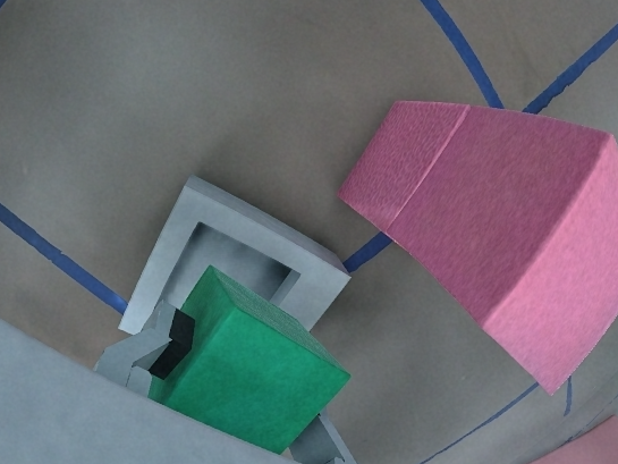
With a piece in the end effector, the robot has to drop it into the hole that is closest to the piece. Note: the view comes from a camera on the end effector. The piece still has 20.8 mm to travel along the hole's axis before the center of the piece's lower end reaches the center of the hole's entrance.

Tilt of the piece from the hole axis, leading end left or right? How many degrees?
7.9° left

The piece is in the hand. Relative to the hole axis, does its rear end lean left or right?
Right

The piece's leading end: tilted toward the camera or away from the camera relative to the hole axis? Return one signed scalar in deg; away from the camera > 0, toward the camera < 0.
12.3

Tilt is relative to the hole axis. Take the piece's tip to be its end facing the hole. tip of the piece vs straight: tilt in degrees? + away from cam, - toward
+12.3°

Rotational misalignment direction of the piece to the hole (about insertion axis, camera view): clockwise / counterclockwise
clockwise

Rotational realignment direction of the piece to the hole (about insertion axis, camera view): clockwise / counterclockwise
counterclockwise

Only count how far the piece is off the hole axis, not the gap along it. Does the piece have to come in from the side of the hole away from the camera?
Yes

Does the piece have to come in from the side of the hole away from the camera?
Yes

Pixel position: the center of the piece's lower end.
(222, 342)

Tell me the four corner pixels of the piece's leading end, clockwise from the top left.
(209, 263), (298, 320), (232, 406), (144, 363)

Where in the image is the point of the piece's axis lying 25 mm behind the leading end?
(231, 370)

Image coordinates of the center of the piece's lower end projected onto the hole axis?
(221, 322)

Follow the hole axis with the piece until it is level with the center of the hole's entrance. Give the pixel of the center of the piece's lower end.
(222, 315)

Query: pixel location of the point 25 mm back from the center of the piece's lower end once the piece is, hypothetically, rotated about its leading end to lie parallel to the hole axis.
(221, 382)
